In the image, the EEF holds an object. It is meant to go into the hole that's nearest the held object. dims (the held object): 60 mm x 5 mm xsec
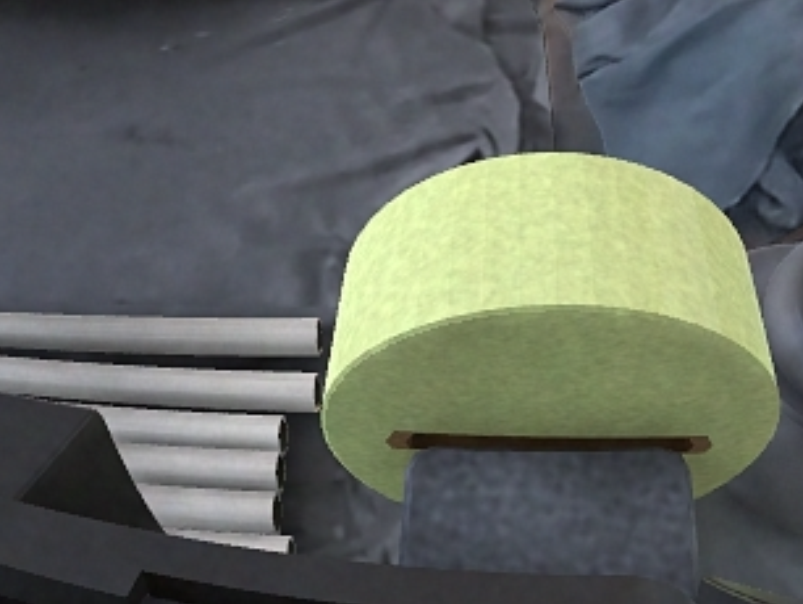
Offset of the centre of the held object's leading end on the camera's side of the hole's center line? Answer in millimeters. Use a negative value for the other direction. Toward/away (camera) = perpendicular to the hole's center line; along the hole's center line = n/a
0
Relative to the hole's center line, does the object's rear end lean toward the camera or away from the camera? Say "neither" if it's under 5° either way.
away
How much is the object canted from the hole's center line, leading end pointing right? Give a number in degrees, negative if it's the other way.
+0.9
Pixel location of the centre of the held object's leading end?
[548, 447]
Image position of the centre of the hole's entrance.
[551, 445]
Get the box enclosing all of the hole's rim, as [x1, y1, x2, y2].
[405, 432, 698, 452]
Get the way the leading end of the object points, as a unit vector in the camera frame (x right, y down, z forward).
[0.00, -0.74, 0.67]
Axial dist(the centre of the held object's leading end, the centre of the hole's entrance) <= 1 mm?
yes
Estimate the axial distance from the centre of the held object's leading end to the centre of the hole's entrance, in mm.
0
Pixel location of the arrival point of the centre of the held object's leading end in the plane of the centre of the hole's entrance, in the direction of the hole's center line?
[548, 445]
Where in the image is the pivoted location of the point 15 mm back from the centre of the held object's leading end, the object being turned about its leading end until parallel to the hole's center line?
[550, 511]
